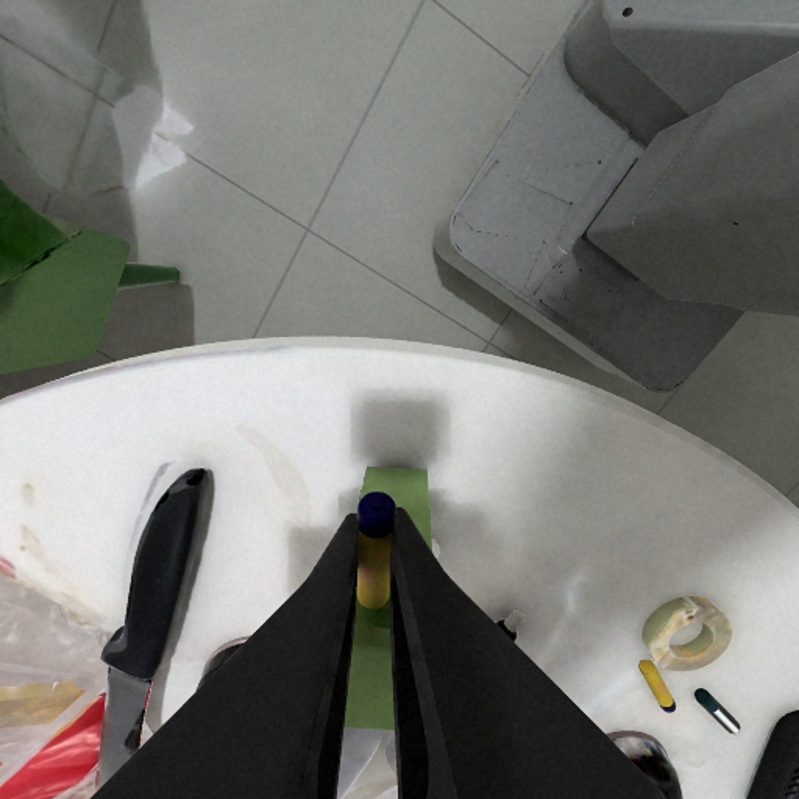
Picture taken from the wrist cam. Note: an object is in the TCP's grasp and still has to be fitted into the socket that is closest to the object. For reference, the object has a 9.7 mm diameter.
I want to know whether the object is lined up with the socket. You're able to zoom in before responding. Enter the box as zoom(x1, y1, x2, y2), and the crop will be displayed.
zoom(260, 480, 440, 660)
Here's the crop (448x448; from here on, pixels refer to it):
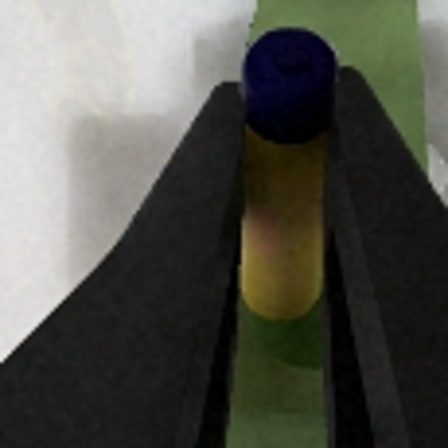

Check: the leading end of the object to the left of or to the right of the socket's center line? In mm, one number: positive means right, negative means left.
-4.1

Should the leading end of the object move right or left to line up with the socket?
Right

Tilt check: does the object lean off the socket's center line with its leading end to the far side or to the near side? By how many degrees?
18° to the far side

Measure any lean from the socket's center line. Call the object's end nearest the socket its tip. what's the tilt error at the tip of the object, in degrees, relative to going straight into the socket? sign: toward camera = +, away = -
-18°

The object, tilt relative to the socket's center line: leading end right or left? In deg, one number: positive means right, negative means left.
-1

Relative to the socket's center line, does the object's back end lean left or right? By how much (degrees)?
1° right
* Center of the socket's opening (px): (314, 316)
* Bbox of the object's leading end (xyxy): [240, 246, 321, 323]
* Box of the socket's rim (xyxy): [250, 269, 377, 369]
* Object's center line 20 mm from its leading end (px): (285, 185)
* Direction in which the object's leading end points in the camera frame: [-0.06, 0.81, 0.58]
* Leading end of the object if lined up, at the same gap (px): (315, 288)
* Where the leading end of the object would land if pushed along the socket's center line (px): (280, 310)
